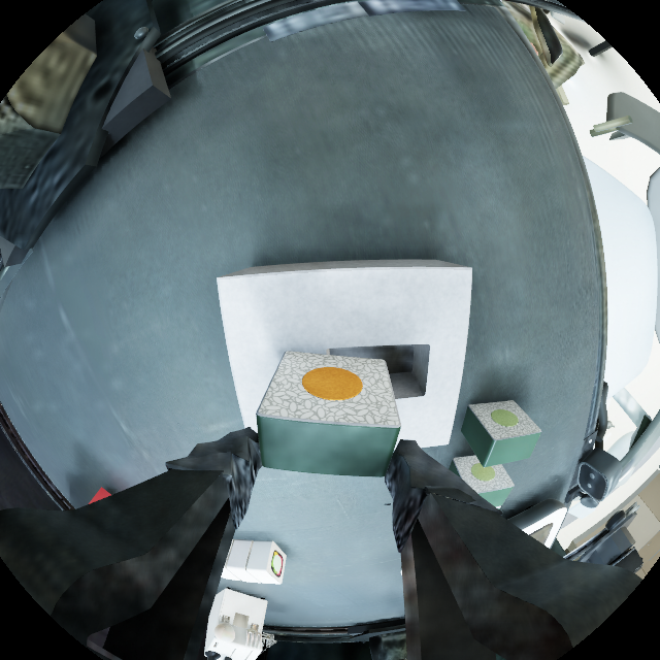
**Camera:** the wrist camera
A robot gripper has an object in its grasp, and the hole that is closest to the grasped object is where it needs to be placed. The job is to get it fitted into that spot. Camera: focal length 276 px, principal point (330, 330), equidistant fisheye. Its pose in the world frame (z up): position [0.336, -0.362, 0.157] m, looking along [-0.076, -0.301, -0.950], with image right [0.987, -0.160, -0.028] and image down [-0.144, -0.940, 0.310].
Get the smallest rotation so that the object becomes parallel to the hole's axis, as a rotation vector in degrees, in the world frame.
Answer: [-4, 2, 0]
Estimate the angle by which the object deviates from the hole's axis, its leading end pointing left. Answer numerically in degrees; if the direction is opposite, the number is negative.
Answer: -2
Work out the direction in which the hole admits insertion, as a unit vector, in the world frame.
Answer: [0.00, 0.00, -1.00]
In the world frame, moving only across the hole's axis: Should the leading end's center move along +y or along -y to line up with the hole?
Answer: -y
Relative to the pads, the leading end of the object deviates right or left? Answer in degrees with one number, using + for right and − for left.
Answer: 0
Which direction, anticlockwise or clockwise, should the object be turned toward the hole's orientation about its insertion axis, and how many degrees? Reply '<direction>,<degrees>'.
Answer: anticlockwise,7
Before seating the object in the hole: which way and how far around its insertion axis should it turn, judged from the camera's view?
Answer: counterclockwise 7°
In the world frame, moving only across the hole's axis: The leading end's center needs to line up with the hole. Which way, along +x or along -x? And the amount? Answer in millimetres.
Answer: +x, 17.7 mm
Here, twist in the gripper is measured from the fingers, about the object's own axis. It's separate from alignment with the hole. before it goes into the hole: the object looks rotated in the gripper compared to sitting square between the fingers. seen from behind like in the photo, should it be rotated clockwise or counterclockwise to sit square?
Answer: clockwise
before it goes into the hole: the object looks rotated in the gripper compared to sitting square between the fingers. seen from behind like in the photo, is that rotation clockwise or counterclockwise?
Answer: counterclockwise
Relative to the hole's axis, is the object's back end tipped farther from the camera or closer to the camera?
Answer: Farther
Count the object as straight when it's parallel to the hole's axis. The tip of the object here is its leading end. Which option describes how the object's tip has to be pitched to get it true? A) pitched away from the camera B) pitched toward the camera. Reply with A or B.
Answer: A
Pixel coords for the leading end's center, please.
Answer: (332, 378)
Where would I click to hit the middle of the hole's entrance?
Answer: (379, 374)
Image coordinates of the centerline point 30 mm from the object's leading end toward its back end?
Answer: (328, 432)
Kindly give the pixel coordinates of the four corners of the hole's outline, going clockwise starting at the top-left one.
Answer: (326, 347), (430, 343), (425, 396), (329, 402)
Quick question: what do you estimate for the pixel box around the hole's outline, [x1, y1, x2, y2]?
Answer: [326, 343, 430, 402]
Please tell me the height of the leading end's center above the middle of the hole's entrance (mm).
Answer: 1.1 mm
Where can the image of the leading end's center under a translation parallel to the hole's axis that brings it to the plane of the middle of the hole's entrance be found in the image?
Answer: (332, 377)
